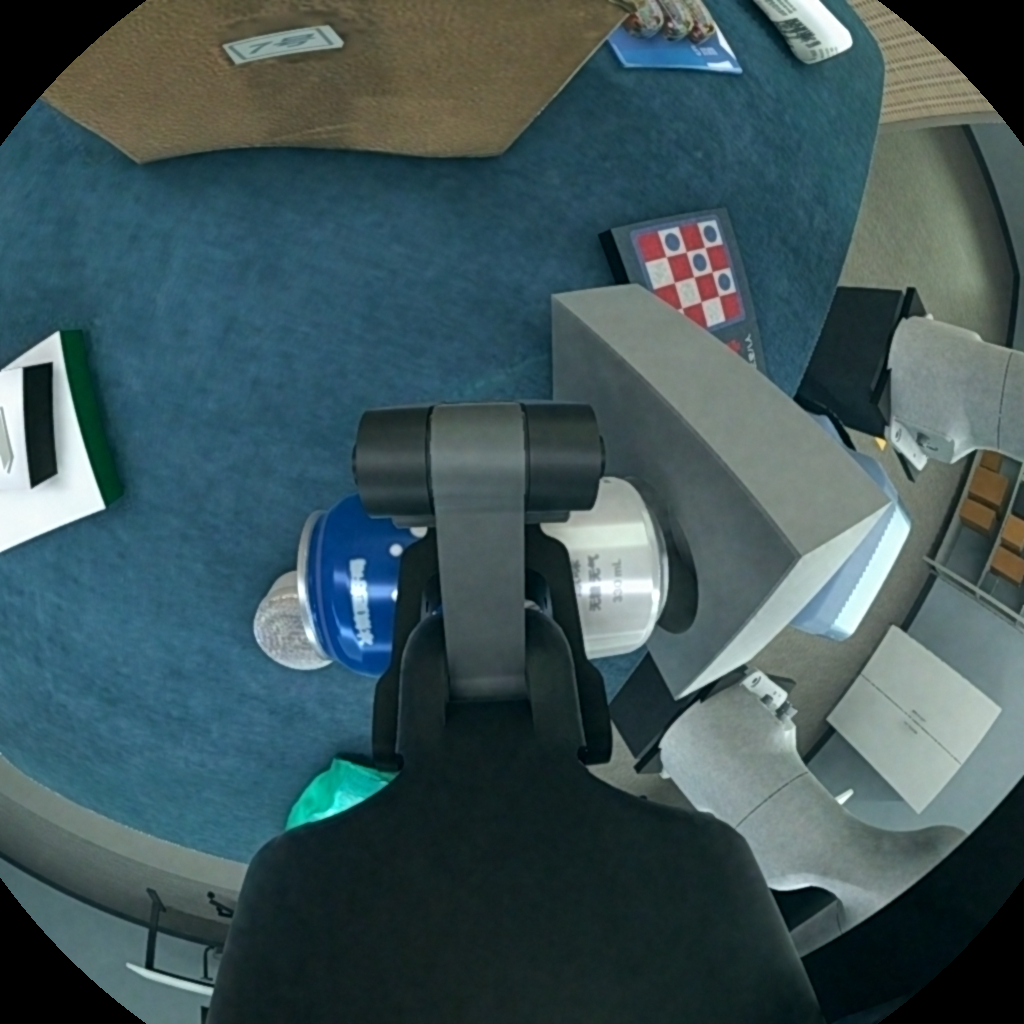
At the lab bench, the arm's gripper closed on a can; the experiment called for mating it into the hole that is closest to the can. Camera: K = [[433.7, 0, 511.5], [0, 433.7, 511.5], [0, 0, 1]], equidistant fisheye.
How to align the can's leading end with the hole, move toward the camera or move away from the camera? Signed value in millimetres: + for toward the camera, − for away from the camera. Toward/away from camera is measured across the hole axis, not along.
-11

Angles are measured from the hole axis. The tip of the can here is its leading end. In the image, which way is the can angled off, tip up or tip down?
Tip down

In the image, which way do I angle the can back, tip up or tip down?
Tip up

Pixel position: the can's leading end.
(638, 562)

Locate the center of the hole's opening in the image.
(649, 557)

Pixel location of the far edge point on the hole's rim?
(622, 567)

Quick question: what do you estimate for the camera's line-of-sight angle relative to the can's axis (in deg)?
66 deg

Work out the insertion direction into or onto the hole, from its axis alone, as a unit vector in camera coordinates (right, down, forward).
[0.94, -0.29, 0.16]

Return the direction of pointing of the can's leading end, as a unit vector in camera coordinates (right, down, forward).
[0.99, -0.06, 0.14]

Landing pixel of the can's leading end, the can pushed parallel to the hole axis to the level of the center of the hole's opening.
(661, 553)
